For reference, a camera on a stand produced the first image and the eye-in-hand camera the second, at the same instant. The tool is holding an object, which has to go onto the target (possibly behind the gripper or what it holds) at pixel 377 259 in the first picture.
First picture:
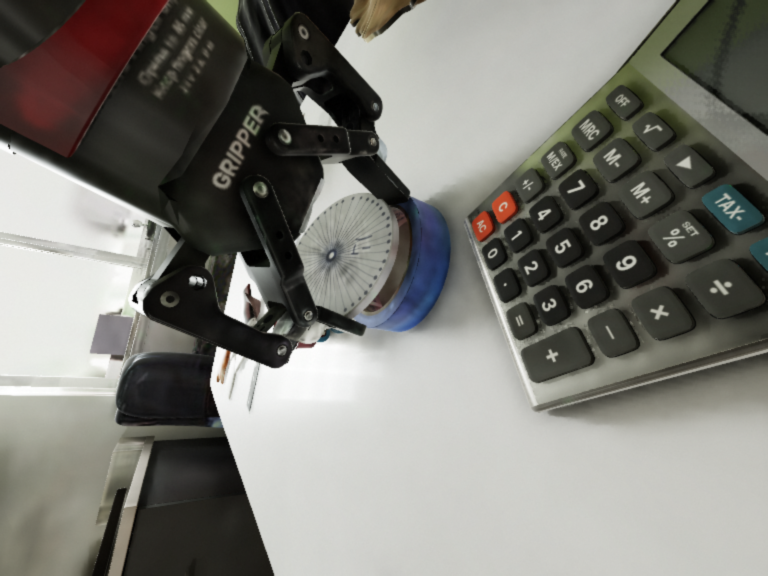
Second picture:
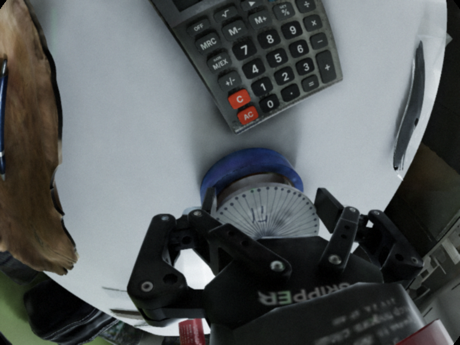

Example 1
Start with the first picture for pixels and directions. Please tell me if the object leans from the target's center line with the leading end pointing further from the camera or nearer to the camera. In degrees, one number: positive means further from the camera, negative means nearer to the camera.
15
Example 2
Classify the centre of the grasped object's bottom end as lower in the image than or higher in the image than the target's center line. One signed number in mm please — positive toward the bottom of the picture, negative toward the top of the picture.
7.7
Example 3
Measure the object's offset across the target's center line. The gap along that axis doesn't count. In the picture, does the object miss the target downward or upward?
It misses downward in the picture.
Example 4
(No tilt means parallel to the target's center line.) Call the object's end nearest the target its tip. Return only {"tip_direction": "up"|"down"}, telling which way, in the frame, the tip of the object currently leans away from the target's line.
{"tip_direction": "down"}
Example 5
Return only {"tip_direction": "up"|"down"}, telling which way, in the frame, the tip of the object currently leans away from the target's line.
{"tip_direction": "down"}
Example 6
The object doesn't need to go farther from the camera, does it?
No, it doesn't.
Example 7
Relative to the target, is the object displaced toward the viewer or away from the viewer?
Away from the viewer
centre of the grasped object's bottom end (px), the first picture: x=340, y=260
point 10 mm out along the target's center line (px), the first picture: x=365, y=255
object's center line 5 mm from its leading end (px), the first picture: x=335, y=257
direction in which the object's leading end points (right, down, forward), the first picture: [0.59, 0.37, 0.72]
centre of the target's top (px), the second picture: x=255, y=206
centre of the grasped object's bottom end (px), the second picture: x=264, y=233
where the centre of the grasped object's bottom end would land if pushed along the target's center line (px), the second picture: x=257, y=216
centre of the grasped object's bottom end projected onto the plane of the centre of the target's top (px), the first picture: x=365, y=267
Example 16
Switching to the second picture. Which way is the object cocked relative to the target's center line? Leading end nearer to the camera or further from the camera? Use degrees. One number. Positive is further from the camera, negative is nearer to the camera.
20
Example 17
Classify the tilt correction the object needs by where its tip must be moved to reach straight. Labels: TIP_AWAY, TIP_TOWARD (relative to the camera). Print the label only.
TIP_TOWARD
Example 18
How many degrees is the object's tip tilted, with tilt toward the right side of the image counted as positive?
4°
